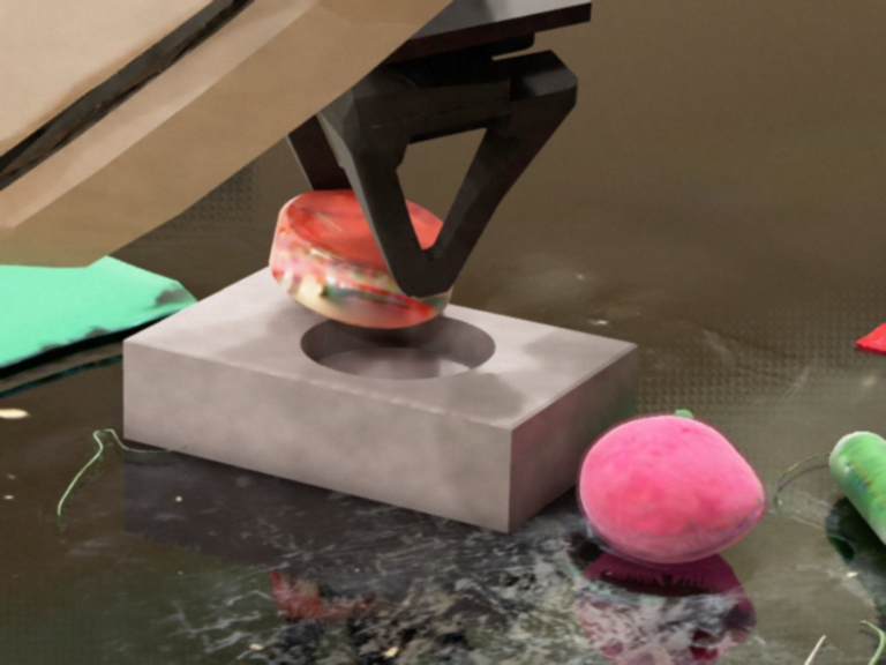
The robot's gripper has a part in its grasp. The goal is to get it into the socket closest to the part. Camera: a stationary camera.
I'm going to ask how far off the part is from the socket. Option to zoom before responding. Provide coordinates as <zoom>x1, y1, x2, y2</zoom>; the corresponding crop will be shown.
<zoom>90, 110, 540, 560</zoom>
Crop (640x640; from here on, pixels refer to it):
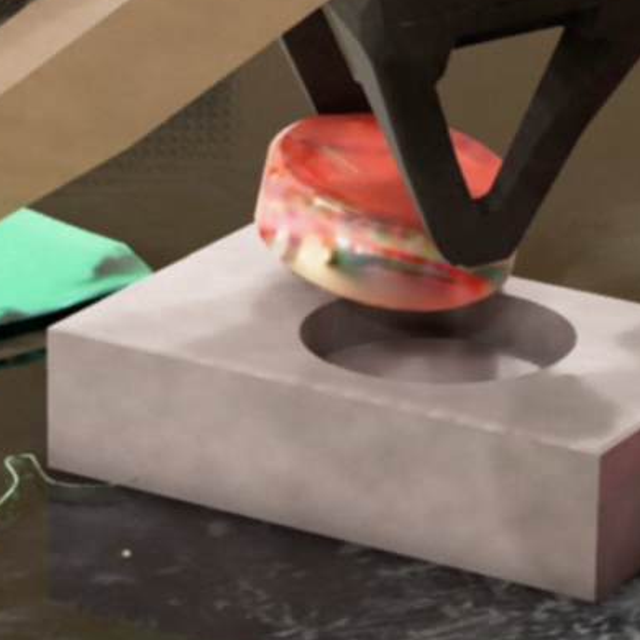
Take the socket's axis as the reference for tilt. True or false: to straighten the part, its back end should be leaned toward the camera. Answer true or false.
false
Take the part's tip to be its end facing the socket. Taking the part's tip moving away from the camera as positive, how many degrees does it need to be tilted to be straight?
-9.5°
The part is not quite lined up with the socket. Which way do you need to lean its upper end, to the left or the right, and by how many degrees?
To the left, 10.4°
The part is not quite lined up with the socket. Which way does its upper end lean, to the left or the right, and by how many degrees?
To the right, 10.4°
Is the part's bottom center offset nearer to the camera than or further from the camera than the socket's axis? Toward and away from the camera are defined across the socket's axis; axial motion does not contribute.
further
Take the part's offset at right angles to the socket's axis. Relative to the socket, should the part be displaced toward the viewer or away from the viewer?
Toward the viewer
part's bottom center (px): (382, 247)
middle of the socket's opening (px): (438, 333)
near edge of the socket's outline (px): (437, 383)
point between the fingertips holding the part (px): (419, 201)
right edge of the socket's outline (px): (577, 336)
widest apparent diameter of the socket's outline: 278 px
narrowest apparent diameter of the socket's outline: 96 px
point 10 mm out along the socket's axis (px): (439, 285)
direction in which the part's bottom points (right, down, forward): [-0.21, 0.85, 0.48]
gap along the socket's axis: 9.3 mm
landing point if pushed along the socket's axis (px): (381, 291)
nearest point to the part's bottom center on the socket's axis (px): (439, 288)
